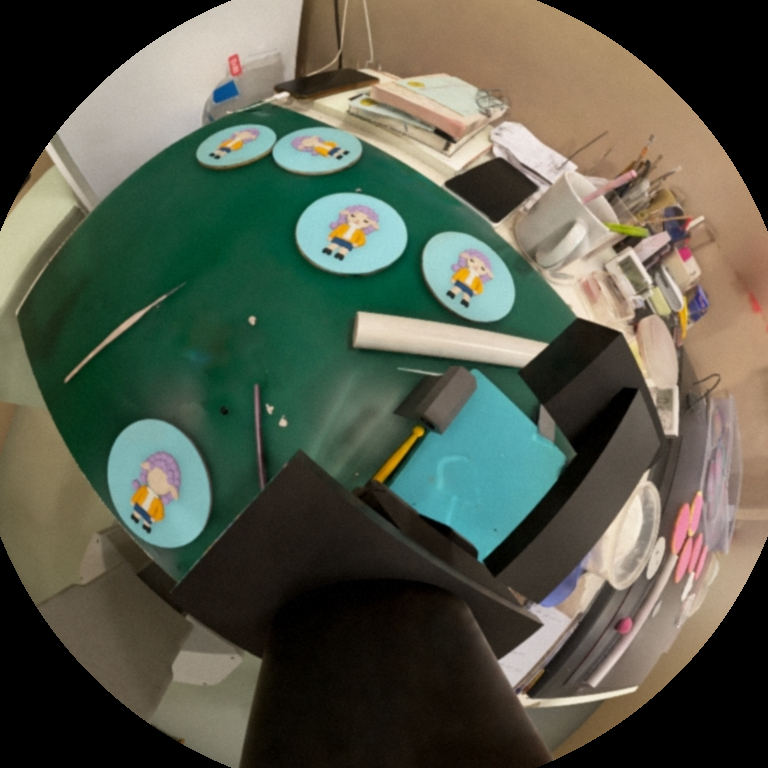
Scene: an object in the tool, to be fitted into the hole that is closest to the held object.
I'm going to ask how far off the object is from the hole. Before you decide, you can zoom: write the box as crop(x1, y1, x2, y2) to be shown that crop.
crop(370, 390, 470, 490)
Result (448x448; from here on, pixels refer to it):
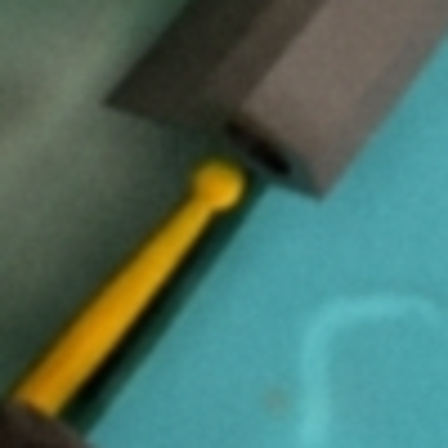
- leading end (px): (232, 160)
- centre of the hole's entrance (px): (258, 149)
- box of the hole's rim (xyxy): [225, 121, 291, 176]
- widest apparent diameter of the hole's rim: 82 px
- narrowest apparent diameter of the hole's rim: 23 px
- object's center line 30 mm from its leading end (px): (89, 333)
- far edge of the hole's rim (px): (250, 157)
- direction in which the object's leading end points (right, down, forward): [0.64, -0.72, 0.27]
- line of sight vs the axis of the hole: 74°
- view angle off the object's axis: 76°
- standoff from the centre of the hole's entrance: 2.3 mm
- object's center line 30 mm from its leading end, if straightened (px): (89, 332)
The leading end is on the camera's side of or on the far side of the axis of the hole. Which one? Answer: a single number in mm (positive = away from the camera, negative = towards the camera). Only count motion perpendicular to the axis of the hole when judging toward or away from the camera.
4.5
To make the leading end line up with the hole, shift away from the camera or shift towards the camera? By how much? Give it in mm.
towards, 4.5 mm
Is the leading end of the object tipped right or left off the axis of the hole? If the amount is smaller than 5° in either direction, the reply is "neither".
neither
